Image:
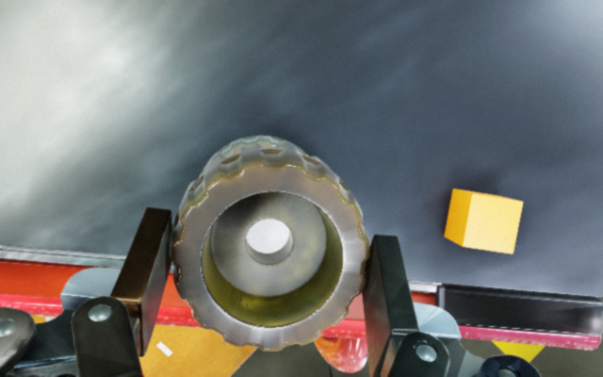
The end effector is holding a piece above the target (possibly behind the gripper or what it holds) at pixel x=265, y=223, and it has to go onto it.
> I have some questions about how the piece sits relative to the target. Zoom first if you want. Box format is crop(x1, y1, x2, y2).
crop(140, 40, 390, 290)
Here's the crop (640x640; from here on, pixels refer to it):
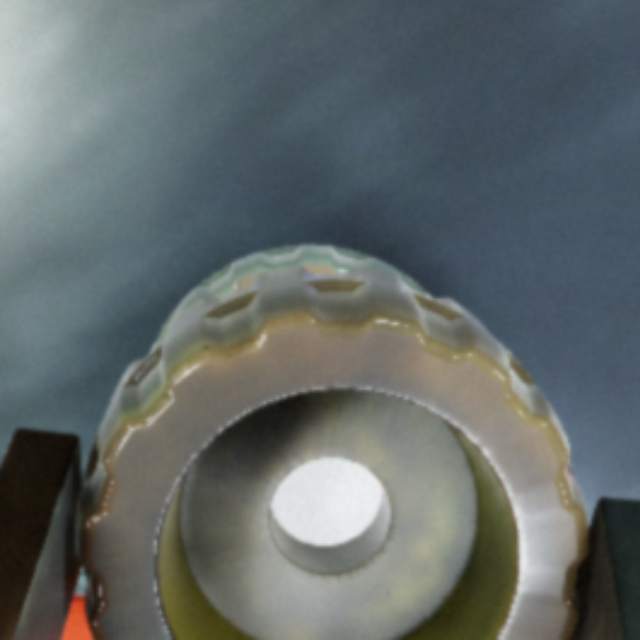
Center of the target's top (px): (319, 468)
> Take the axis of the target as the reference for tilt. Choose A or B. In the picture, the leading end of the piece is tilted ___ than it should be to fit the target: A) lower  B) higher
B
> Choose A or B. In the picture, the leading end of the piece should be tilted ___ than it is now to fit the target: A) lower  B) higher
A
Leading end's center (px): (325, 489)
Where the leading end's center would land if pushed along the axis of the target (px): (324, 485)
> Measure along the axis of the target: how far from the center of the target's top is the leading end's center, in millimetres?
Unclear from nearly end-on: roughly 0 to 8 mm. A side view would help.
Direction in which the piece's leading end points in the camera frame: [-0.11, -0.19, 0.97]
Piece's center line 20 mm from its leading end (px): (334, 534)
